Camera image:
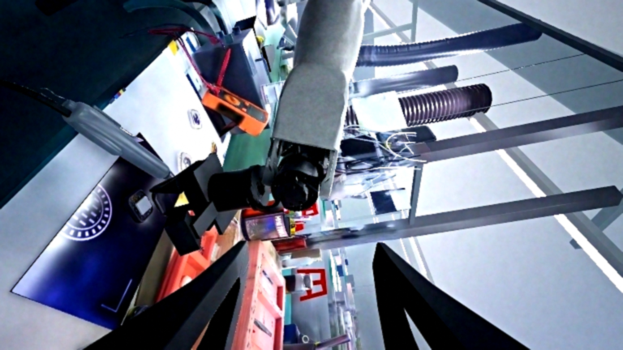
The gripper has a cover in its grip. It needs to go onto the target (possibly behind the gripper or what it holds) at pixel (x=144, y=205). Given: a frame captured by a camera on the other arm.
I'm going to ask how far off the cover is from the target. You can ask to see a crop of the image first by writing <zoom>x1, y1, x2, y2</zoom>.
<zoom>100, 150, 200, 250</zoom>
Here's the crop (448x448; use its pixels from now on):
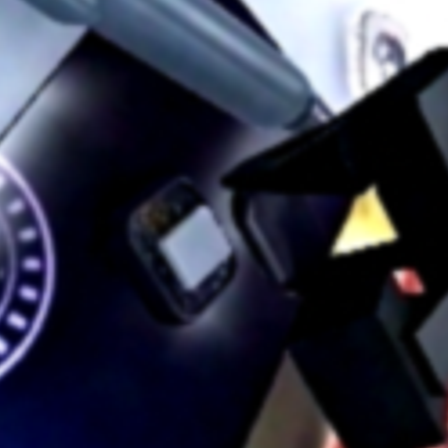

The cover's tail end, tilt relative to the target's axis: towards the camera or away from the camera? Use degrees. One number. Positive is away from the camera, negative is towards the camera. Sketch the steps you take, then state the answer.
If it were straight, the cover would be seen about 53° from end-on
It's seen about 57° from end-on
Its tail end leans 57 - 53 = 4° away from the camera, so its leading end points towards the camera
Answer: +4

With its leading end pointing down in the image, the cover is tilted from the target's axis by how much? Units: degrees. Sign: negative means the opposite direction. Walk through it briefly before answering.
Leading end at [277, 228]
10 mm back along its center line: [305, 221]
If it were straight, that would be at [304, 223]
The difference has a component of 1.1 px up in the image
At about 2.92 px/mm, that's 1.1 / 2.92 = 0.4 mm
Its tail end leans asin(0.4 / 10) = 2° that way, so its leading end points down in the image
Answer: +2
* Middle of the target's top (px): [201, 246]
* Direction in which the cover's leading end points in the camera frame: [-0.97, 0.22, 0.04]
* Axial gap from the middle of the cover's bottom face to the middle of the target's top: 26.5 mm
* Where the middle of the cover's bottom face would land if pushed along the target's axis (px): [207, 241]
